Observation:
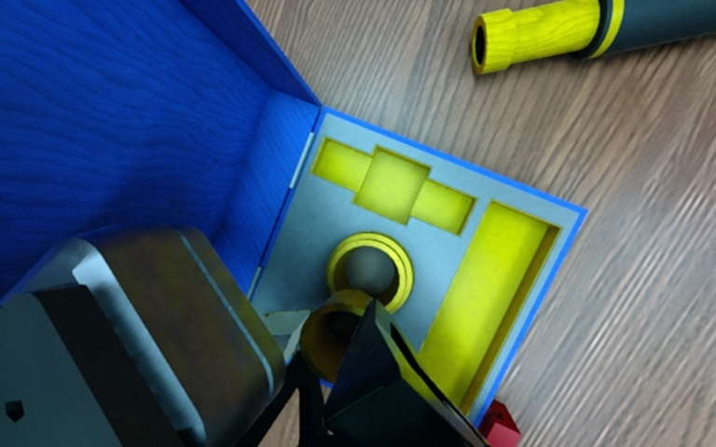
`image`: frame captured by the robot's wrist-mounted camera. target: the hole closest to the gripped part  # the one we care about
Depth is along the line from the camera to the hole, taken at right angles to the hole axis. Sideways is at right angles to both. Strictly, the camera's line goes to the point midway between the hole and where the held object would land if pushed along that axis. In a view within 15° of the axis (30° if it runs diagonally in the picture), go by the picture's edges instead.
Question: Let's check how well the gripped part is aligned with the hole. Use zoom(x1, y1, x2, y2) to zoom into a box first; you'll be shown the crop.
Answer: zoom(270, 180, 460, 370)
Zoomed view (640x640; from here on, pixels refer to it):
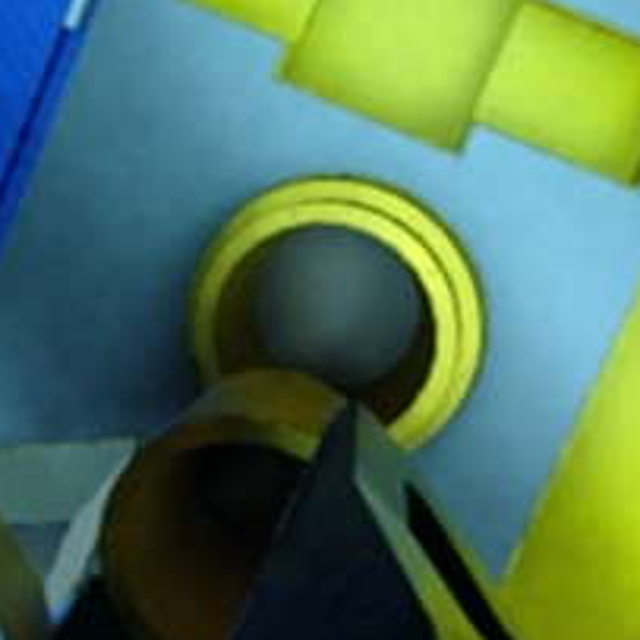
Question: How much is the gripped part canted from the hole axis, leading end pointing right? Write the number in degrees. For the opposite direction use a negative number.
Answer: -2
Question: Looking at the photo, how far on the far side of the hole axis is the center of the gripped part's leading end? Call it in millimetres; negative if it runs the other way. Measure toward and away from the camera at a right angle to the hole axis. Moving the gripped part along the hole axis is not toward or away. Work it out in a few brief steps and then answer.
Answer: Leading end at [276, 462], hole at [323, 333]
Gap along the axis ≈ 19.5 mm
Pushed straight in, it lands at [292, 424]
Its miss has a component of 96.2 px away from the camera
Scale that way ≈ 5.07 px/mm
Offset = 96.2 / 5.07 = 19.0 mm
=> 19.0
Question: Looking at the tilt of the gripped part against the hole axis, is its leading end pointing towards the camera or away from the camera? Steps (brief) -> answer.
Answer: Leading end at [276, 462]
30 mm back along its center line: [244, 559]
If it were straight, that would be at [243, 541]
The difference has a component of 16.8 px away from the camera
At about 6.71 px/mm, that's 16.8 / 6.71 = 2.5 mm
Its rear end leans asin(2.5 / 30) = 5° that way, so its leading end points towards the camera
=> towards
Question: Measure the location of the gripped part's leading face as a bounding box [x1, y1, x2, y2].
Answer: [179, 367, 376, 555]
